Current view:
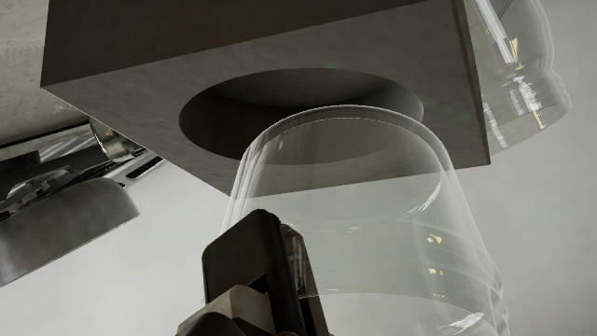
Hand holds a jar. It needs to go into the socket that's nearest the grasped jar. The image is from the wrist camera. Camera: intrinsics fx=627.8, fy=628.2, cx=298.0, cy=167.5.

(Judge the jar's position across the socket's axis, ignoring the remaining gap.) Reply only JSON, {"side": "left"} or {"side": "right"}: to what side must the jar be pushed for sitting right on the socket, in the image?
{"side": "left"}
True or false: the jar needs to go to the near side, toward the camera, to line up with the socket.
True
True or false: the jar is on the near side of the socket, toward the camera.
False
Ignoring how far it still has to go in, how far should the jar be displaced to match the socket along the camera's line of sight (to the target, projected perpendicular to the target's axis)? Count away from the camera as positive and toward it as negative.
-5.6 mm
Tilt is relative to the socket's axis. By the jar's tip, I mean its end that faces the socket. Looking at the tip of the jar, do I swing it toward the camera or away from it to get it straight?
Toward
